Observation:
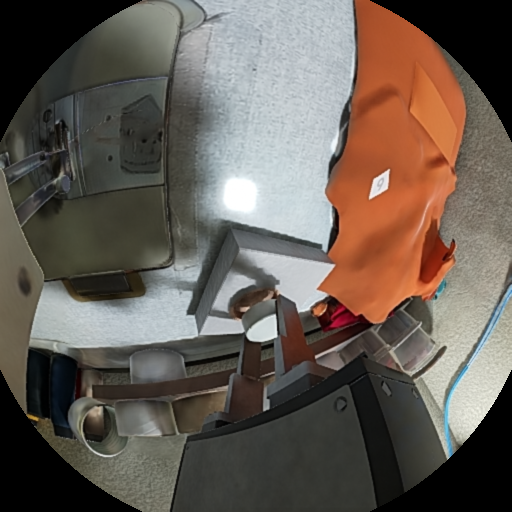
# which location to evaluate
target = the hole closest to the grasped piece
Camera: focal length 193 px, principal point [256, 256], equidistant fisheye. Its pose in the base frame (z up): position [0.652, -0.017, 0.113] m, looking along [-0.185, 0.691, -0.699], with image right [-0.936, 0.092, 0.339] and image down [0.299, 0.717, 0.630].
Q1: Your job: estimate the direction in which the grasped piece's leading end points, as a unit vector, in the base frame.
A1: [-0.01, 0.05, -1.00]
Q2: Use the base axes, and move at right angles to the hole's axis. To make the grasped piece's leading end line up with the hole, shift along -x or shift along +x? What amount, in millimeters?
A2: +x, 3.2 mm
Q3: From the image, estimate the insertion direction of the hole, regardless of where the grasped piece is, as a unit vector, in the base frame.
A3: [0.00, 0.00, -1.00]
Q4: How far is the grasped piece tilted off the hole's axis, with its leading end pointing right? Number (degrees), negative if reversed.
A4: 0
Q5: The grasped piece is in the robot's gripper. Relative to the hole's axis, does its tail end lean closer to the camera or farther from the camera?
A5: closer
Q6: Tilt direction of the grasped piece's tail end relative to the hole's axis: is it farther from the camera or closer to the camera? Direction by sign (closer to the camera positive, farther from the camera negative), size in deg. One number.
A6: +3
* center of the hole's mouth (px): [256, 306]
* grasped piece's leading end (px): [264, 314]
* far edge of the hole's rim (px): [261, 316]
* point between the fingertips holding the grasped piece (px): [267, 319]
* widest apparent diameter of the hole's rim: 48 px
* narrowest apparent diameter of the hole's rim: 25 px
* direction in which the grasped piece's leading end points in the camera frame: [-0.32, -0.59, 0.74]
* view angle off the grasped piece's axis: 59°
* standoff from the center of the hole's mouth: 11.5 mm
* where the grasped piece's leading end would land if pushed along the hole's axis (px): [259, 303]
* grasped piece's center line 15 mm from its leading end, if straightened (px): [270, 328]
